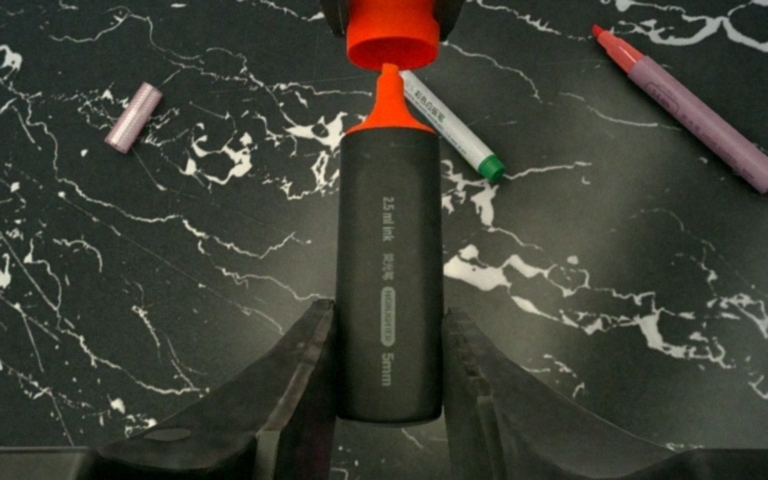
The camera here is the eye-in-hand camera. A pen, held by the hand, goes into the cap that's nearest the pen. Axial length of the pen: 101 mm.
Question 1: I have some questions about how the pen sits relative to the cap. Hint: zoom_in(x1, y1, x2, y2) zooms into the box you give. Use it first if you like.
zoom_in(300, 0, 480, 180)
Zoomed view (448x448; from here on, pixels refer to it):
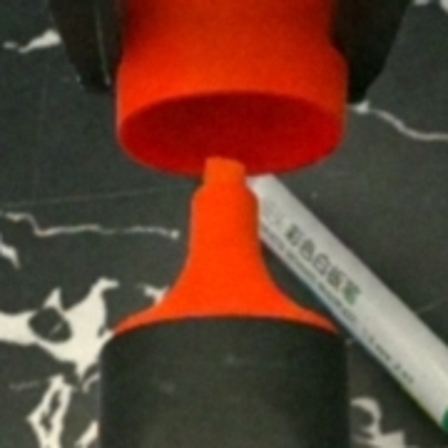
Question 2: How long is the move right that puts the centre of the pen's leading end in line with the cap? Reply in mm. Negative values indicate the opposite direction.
+0.6
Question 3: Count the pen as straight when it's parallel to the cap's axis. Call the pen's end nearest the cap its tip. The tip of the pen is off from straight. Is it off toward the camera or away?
away
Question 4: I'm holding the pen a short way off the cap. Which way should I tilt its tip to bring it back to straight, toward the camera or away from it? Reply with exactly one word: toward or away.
toward
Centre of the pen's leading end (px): [225, 157]
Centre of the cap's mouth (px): [230, 136]
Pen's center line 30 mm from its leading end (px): [223, 378]
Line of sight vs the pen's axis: 50.5 degrees
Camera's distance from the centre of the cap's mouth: 18.4 cm
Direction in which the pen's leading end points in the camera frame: [0.01, -0.92, 0.39]
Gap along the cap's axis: 2.8 mm
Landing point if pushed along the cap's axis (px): [225, 136]
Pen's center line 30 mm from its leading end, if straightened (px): [218, 388]
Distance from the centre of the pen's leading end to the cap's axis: 0.6 mm
